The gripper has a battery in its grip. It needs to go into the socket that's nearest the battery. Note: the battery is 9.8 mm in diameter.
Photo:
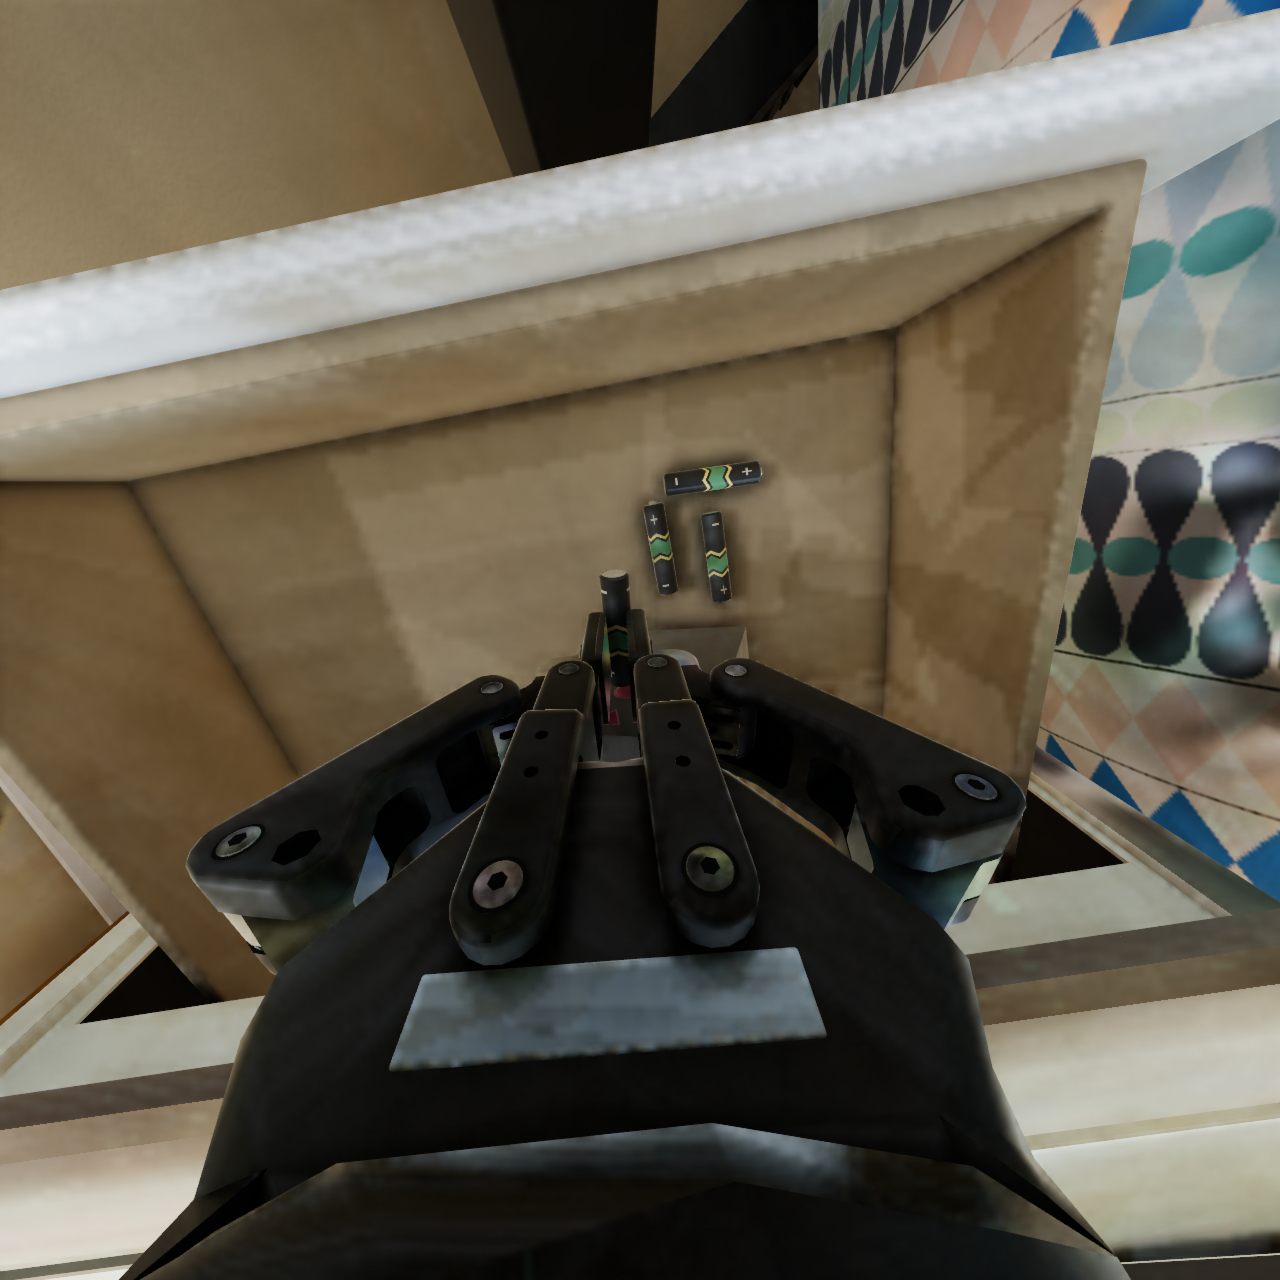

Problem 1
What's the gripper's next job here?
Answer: Tilt the battery's back end 7° left and 8° farther from the camera, pivoting on its leading end. Move the battery 2 mm right and 2 mm closer to the camera. Then slide it straight in.

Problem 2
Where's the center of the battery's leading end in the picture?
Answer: (622, 683)

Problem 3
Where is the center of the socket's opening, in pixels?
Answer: (629, 690)

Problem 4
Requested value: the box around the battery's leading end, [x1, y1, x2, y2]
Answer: [611, 677, 634, 690]

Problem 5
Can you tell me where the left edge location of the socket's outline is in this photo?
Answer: (616, 693)

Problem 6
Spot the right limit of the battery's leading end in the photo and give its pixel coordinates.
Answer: (634, 682)

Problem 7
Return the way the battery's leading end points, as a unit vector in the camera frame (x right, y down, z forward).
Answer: [0.05, 0.88, 0.47]

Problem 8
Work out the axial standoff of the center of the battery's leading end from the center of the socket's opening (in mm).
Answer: 2 mm

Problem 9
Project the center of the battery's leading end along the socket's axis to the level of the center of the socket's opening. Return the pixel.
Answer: (624, 689)

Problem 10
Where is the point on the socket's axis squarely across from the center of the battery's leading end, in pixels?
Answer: (628, 684)

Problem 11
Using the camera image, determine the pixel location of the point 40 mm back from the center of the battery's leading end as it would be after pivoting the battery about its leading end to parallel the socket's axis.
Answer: (599, 580)
